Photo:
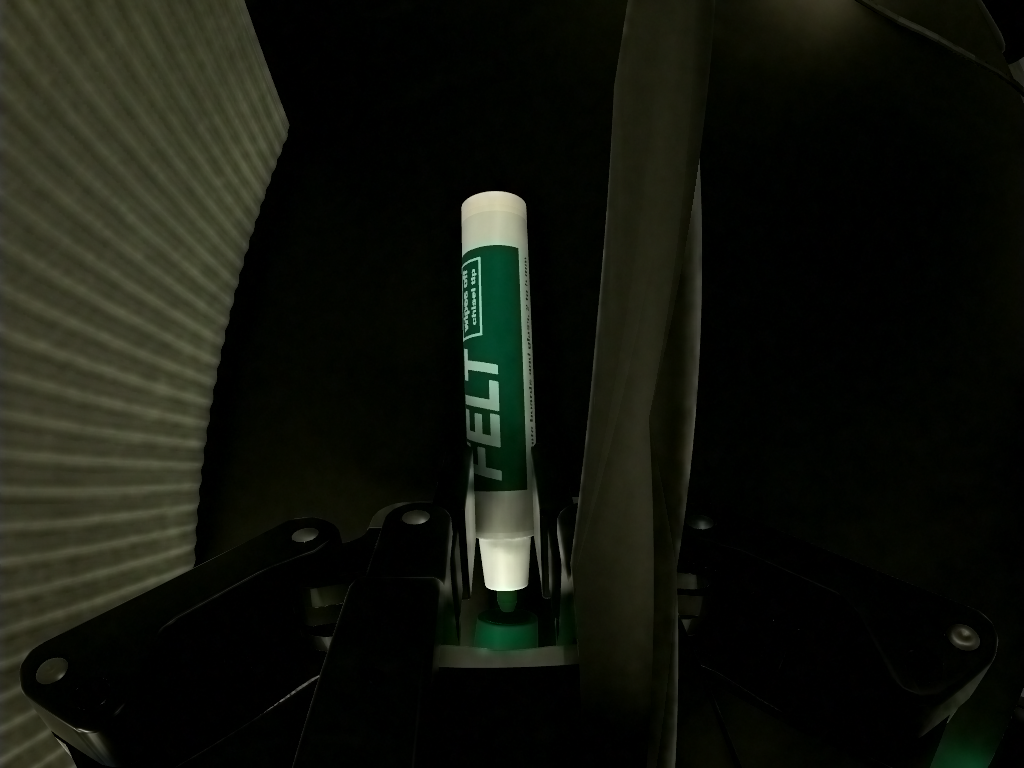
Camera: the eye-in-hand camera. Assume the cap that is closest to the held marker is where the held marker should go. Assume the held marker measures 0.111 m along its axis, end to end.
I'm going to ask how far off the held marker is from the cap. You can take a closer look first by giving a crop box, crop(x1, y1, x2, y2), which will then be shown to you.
crop(410, 430, 620, 640)
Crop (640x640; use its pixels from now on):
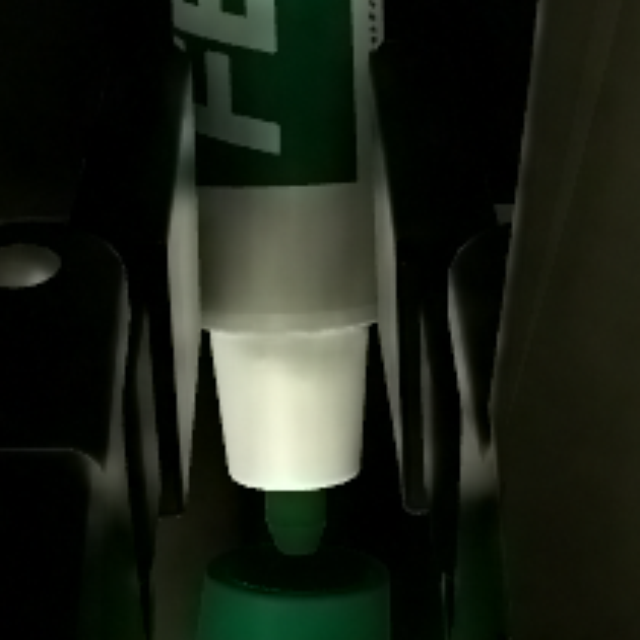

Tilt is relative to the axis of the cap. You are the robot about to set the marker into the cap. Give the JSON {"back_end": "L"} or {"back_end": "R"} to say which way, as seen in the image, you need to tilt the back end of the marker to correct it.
{"back_end": "R"}

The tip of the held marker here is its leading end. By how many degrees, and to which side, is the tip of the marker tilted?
5° to the right

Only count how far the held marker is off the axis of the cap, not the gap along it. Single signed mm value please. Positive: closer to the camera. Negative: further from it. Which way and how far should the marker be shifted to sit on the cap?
-2

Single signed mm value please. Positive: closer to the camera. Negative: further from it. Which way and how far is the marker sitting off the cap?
2
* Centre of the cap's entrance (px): [298, 567]
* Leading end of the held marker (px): [298, 551]
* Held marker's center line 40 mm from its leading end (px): [279, 91]
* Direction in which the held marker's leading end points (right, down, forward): [0.04, 0.99, -0.15]
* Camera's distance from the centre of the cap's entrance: 13.3 cm
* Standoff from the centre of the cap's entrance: 2 mm
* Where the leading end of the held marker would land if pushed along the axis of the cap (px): [297, 574]
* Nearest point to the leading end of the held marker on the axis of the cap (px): [299, 544]
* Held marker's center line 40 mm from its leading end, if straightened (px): [317, 91]
